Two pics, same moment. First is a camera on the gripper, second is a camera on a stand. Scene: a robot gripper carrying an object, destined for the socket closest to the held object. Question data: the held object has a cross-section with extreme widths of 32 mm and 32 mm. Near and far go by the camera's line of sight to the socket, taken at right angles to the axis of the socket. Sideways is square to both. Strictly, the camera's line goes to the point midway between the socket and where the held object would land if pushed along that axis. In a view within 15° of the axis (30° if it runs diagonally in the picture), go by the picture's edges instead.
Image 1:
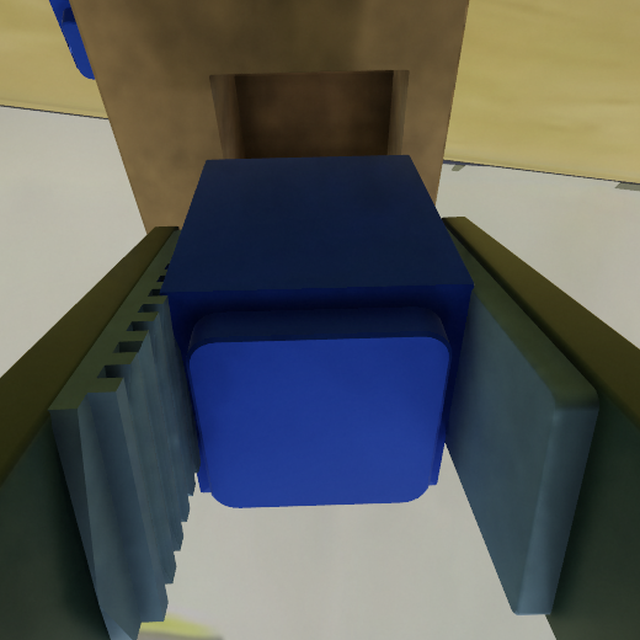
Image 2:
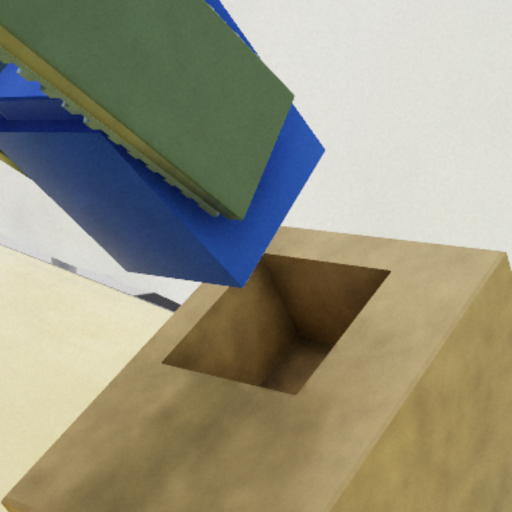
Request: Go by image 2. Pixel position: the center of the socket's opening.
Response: [276, 317]

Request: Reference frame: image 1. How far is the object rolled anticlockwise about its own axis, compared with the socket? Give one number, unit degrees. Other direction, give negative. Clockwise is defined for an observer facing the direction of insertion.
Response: -1

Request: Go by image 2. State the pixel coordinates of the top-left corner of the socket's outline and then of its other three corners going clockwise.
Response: [259, 252], [392, 270], [296, 395], [160, 363]

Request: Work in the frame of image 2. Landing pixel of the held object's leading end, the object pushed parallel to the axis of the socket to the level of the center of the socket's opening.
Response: [275, 316]

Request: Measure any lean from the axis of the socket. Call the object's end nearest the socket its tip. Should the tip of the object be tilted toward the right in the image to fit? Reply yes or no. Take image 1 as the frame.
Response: yes

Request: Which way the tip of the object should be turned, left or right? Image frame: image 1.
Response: It should be turned to the right.

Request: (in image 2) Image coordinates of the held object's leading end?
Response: [224, 212]

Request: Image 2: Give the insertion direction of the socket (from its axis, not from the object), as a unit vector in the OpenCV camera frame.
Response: [0.30, 0.73, 0.61]

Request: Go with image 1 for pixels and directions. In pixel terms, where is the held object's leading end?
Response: [309, 248]

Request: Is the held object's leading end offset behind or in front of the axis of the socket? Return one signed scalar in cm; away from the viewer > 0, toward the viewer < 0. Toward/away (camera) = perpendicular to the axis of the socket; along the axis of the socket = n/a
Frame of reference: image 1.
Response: 0.00

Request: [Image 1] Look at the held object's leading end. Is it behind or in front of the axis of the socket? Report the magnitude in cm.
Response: 0.00 cm

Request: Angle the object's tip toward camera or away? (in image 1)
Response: toward

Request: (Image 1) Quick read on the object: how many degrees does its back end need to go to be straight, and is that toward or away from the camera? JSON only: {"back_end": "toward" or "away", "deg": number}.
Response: {"back_end": "away", "deg": 13}

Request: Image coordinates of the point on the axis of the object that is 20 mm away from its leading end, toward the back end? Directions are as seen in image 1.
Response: [313, 313]

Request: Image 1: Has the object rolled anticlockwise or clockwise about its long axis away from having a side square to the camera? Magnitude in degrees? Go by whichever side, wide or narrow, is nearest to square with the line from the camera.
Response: Clockwise, 2°

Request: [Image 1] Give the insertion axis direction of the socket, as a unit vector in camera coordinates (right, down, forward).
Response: [0.02, -0.76, 0.65]

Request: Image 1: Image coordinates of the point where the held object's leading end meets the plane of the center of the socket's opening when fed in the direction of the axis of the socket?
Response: [312, 160]

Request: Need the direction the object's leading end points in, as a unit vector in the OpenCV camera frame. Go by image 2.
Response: [0.45, 0.57, 0.69]

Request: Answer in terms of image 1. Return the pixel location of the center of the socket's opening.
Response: [311, 160]

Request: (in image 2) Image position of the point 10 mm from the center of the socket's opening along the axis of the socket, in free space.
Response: [258, 279]

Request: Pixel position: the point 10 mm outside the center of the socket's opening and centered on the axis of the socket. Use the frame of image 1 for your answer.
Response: [310, 190]

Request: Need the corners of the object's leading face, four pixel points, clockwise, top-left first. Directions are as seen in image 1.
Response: [205, 159], [410, 154], [394, 321], [226, 325]
